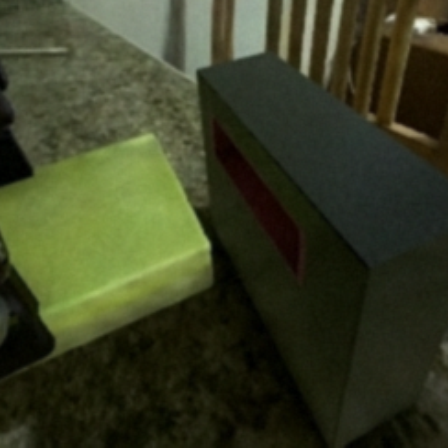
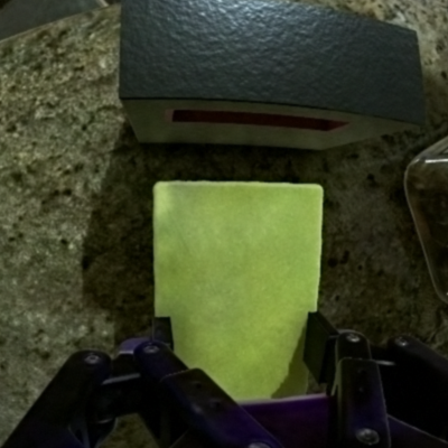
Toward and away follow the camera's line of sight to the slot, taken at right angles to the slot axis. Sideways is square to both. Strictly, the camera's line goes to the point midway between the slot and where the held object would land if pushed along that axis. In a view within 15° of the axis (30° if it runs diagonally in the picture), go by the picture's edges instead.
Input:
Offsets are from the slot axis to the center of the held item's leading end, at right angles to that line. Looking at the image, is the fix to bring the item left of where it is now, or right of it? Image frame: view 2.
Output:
The fix is to bring it right.
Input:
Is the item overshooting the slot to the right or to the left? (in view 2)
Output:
left
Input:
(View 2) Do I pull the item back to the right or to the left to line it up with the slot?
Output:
right
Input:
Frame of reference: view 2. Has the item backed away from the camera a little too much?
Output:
Yes
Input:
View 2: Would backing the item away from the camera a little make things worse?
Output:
Yes
